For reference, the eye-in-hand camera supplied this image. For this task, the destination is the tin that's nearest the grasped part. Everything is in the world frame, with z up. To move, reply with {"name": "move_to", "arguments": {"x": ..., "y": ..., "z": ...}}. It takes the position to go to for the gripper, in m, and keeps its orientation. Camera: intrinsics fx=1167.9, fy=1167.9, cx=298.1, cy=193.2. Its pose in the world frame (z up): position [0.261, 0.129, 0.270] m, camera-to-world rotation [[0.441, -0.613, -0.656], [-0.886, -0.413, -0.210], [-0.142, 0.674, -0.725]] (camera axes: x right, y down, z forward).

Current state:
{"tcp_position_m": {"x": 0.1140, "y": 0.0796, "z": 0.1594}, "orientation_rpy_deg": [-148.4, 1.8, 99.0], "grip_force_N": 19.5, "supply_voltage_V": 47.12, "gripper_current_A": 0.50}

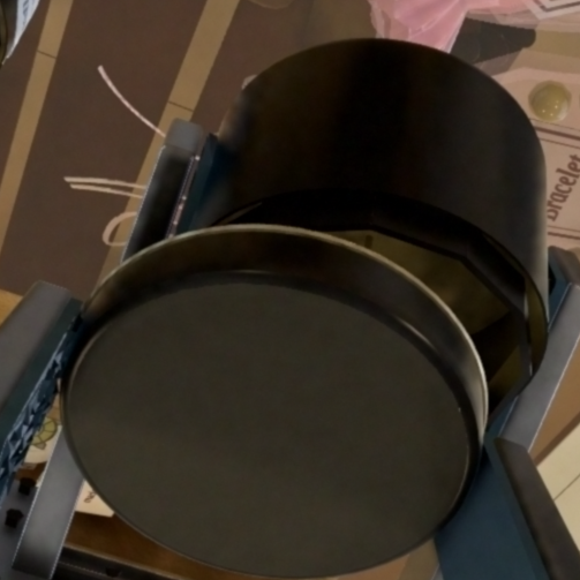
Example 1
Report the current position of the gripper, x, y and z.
{"x": 0.1140, "y": 0.0796, "z": 0.1594}
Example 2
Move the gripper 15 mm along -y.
{"name": "move_to", "arguments": {"x": 0.1140, "y": 0.0646, "z": 0.1594}}
